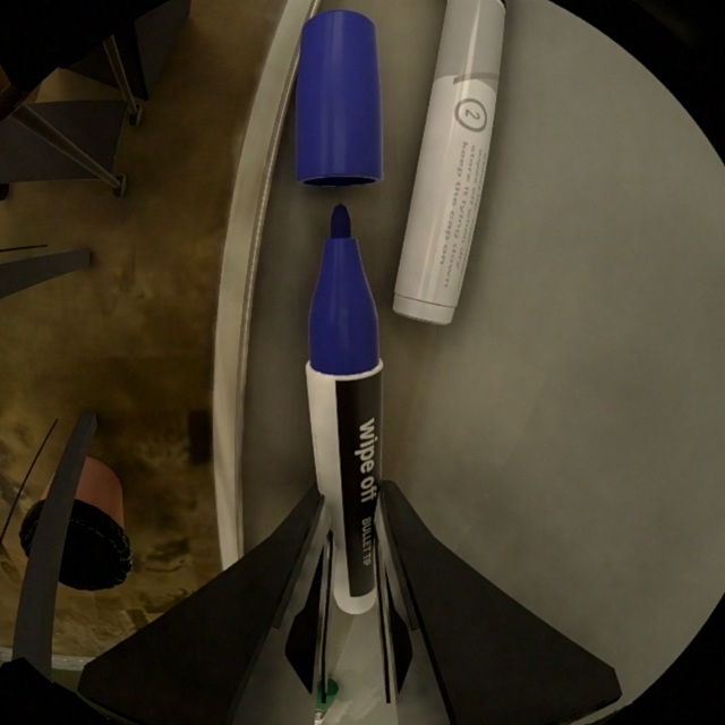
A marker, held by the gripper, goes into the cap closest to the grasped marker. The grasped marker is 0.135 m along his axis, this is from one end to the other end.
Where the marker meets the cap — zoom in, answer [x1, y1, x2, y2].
[270, 130, 480, 340]
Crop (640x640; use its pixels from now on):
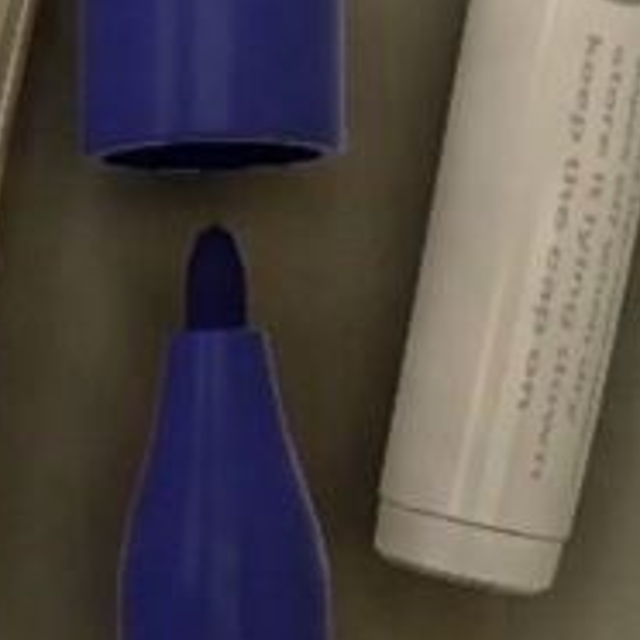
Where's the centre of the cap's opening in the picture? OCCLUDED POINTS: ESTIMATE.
(212,155)
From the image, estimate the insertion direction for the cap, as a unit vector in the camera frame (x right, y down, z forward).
[-0.01, -0.92, -0.39]
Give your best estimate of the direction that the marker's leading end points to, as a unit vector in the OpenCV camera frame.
[-0.01, -0.93, -0.37]
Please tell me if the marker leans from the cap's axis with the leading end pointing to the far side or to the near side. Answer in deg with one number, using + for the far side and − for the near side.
1.6
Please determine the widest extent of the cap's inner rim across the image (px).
223
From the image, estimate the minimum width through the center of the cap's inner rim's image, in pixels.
27
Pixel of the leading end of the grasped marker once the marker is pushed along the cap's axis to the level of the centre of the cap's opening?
(213,152)
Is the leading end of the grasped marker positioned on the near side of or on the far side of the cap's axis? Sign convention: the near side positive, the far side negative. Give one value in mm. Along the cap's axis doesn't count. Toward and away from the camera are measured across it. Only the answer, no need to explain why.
1.8
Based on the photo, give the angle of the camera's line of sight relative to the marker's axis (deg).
84.9
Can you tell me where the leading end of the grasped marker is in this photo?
(214,222)
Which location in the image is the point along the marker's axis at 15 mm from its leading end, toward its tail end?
(219,440)
